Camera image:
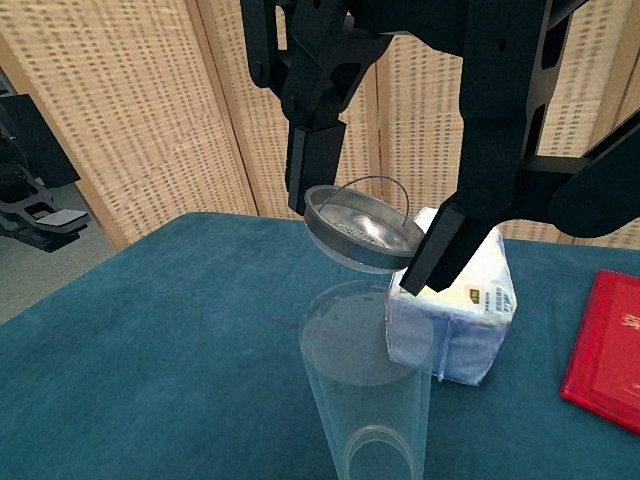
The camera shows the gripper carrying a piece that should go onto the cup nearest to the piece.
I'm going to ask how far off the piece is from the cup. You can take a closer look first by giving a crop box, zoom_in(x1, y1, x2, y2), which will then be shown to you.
zoom_in(190, 90, 550, 450)
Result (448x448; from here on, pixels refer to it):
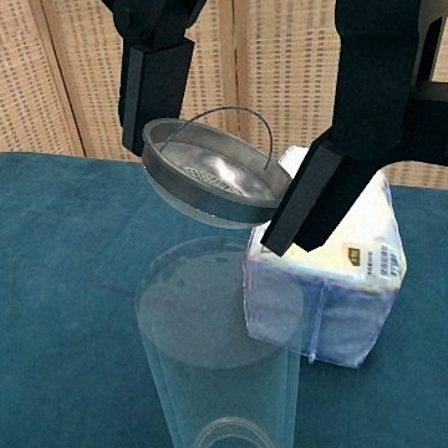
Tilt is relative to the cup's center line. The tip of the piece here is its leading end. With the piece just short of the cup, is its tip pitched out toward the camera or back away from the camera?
Out toward the camera
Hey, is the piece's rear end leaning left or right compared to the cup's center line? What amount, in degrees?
28 degrees right
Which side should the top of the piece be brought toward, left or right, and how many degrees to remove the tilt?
Left, 28°
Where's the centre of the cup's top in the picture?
(215, 289)
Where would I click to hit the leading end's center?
(202, 193)
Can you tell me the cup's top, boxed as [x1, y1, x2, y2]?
[134, 235, 302, 368]
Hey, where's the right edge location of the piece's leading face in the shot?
(256, 211)
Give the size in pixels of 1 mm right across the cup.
2.5
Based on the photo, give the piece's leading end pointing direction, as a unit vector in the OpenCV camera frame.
[-0.33, 0.82, 0.47]
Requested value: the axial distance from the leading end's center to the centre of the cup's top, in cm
4.66
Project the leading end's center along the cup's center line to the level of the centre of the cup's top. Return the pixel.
(213, 289)
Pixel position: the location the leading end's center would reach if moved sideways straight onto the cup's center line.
(204, 193)
